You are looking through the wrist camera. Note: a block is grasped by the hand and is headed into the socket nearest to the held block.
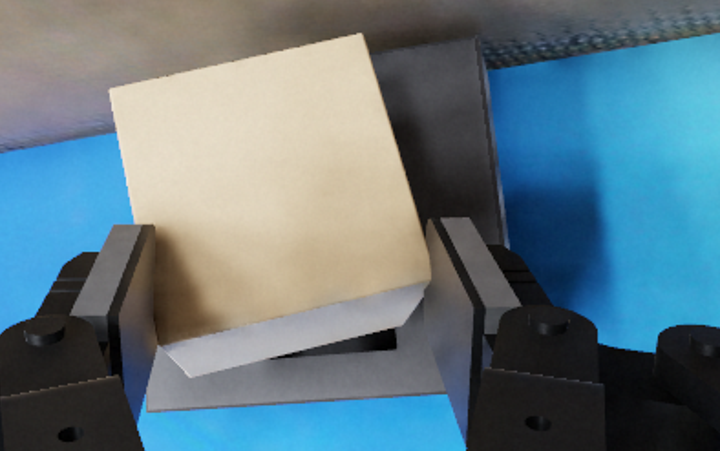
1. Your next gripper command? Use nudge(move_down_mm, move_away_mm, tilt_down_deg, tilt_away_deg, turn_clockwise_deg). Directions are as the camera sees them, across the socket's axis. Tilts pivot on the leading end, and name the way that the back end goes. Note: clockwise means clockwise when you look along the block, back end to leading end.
nudge(0.1, 0.2, 13, 12, 10)

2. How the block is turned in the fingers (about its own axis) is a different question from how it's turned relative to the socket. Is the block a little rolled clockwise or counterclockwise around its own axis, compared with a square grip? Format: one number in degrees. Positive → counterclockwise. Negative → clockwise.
13

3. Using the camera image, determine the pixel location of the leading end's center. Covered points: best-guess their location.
(272, 247)

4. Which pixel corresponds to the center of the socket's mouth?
(283, 251)

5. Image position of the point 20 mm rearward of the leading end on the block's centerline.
(270, 223)

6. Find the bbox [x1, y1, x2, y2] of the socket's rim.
[181, 136, 397, 365]

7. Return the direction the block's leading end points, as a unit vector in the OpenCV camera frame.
[0.00, 0.33, 0.95]

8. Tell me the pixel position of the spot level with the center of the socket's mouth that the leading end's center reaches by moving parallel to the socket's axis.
(284, 251)

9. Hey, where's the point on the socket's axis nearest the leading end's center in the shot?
(271, 247)
